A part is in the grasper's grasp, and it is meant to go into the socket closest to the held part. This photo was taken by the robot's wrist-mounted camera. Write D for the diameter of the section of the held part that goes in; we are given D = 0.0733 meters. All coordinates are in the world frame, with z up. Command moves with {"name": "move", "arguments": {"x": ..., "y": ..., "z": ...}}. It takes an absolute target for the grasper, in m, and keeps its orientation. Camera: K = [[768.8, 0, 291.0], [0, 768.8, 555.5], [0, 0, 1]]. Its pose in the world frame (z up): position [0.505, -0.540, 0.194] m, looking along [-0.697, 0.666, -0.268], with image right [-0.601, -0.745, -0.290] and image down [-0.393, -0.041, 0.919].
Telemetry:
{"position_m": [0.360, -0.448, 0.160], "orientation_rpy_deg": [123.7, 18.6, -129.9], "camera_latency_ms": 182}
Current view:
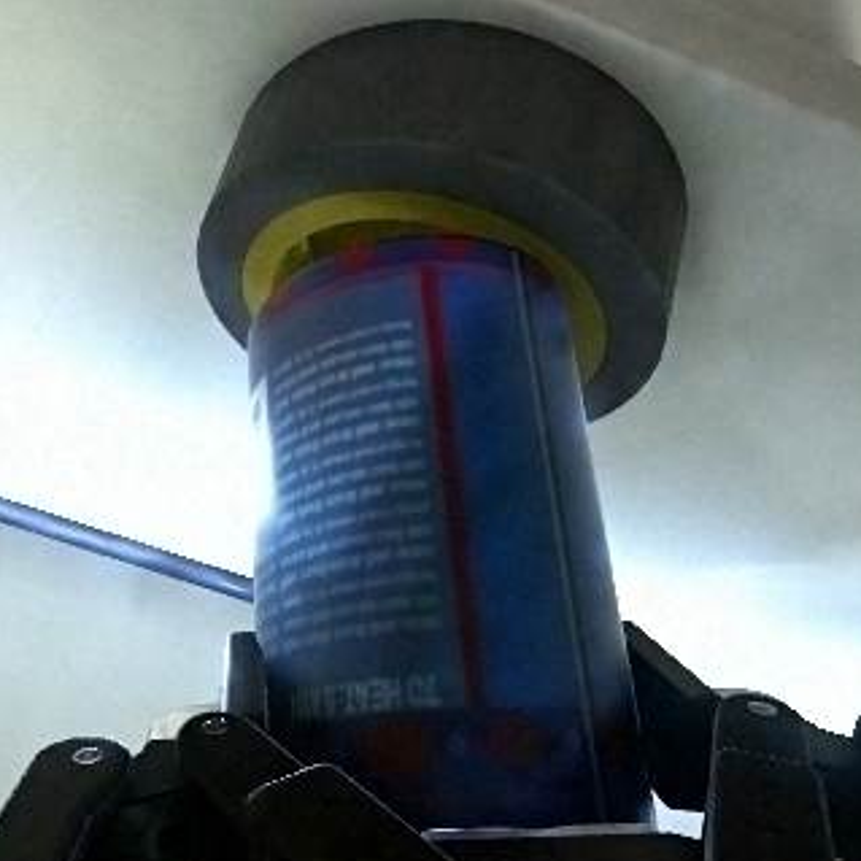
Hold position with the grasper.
{"name": "move", "arguments": {"x": 0.360, "y": -0.448, "z": 0.160}}

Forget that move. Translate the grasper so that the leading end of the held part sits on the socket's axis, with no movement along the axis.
{"name": "move", "arguments": {"x": 0.346, "y": -0.439, "z": 0.160}}
